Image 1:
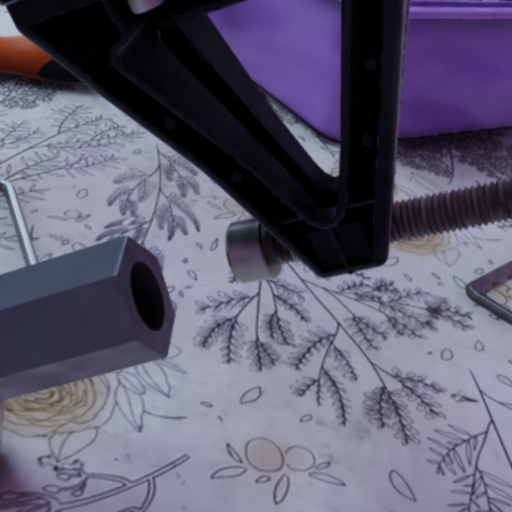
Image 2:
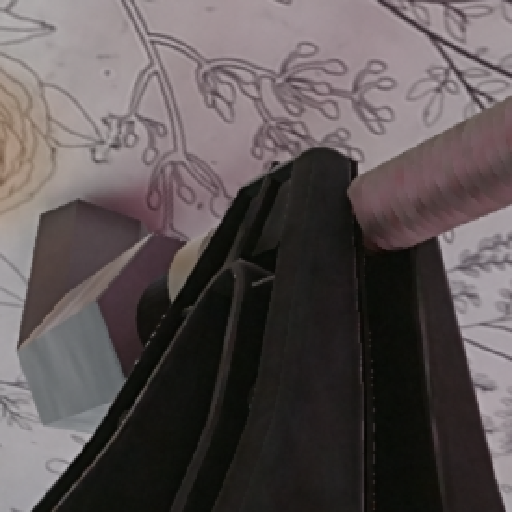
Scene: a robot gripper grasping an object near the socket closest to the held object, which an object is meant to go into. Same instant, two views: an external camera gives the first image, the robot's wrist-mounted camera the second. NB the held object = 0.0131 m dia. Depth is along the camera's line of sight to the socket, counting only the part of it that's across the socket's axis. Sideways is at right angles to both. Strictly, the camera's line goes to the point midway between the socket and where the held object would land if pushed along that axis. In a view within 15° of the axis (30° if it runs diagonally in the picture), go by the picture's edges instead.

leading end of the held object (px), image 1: (236, 253)
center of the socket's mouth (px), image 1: (148, 296)
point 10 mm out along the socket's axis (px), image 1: (190, 283)
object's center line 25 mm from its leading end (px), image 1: (350, 230)
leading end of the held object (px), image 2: (213, 290)
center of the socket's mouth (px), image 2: (187, 322)
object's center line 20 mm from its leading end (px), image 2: (305, 247)
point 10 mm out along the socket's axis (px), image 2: (216, 308)
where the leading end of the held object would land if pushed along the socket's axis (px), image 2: (154, 319)
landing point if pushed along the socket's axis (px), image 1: (149, 278)

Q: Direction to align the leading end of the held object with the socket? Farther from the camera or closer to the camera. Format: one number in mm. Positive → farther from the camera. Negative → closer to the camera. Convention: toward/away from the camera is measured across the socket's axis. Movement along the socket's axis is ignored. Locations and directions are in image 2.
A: 4.5

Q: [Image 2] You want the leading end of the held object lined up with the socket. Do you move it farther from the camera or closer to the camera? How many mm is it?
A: 4.5 mm farther

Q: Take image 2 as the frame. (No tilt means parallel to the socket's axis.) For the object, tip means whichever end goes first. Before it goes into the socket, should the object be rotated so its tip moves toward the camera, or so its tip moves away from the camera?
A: It should be rotated so its tip moves away from the camera.

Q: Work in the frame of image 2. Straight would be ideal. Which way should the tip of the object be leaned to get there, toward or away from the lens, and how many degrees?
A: Away from the lens, 5.6°
